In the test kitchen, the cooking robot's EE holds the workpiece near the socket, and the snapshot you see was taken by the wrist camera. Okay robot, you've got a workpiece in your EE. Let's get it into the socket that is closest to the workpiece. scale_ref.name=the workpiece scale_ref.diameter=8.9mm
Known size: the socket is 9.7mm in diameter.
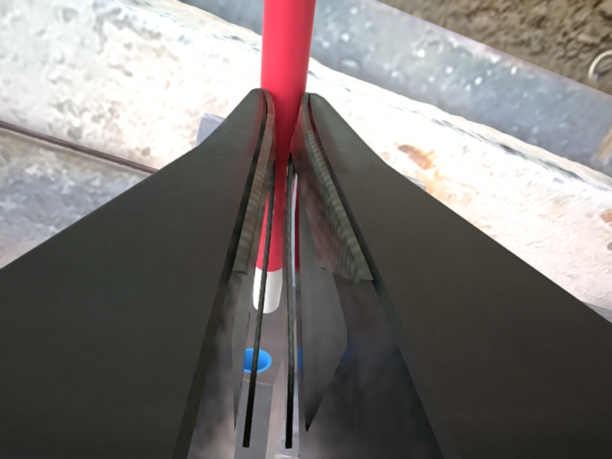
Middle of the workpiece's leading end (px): (265, 304)
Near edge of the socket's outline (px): (252, 370)
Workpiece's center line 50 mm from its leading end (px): (276, 171)
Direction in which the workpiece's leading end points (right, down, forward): [-0.11, 0.72, 0.68]
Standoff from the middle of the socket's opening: 19.1 mm
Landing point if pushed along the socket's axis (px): (261, 355)
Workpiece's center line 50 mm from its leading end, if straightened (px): (280, 141)
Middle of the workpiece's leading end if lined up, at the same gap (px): (257, 308)

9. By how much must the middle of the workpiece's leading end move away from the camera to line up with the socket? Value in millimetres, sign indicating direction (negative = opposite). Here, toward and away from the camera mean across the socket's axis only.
-2.6

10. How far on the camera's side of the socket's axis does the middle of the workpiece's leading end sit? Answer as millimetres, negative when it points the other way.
-2.6

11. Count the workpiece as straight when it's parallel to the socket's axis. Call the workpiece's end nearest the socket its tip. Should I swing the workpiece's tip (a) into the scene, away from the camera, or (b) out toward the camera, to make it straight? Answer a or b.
b

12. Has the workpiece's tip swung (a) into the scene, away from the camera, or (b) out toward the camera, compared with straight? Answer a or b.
a

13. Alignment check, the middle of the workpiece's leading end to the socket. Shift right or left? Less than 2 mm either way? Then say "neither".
Left

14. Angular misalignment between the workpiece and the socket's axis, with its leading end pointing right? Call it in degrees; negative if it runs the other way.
1
